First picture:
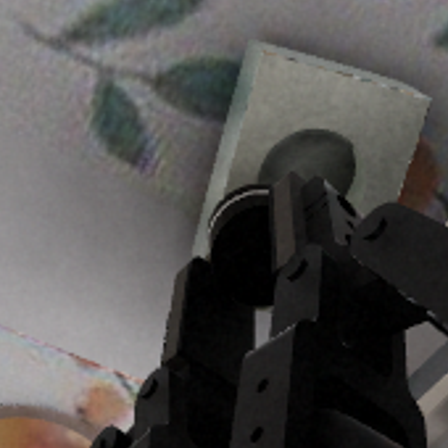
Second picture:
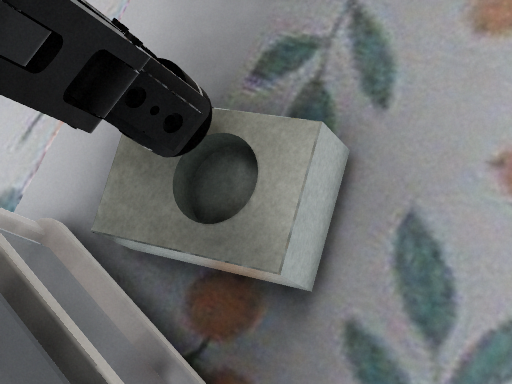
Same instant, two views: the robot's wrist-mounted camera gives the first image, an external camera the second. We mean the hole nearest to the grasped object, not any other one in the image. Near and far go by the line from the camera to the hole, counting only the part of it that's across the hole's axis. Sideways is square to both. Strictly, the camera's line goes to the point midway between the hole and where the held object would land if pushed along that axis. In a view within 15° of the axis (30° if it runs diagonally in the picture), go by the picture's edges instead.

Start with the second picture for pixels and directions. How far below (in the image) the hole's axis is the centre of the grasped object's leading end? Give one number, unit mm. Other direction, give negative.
-8.6

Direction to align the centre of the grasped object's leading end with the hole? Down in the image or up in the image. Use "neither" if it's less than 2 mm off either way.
down

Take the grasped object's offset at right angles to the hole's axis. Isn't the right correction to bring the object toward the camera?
Yes

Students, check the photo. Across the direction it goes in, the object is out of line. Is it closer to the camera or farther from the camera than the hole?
Farther
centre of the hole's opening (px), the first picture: (312, 182)
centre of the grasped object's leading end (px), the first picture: (255, 228)
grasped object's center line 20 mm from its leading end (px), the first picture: (266, 257)
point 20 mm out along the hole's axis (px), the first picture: (328, 206)
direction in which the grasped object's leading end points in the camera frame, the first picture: [-0.19, -0.42, 0.89]
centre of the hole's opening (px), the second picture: (214, 177)
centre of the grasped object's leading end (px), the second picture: (178, 121)
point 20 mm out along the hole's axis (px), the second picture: (185, 158)
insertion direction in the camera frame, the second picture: [0.41, 0.29, 0.86]
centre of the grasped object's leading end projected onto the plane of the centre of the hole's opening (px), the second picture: (193, 131)
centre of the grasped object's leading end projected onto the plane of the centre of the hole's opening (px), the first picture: (251, 215)
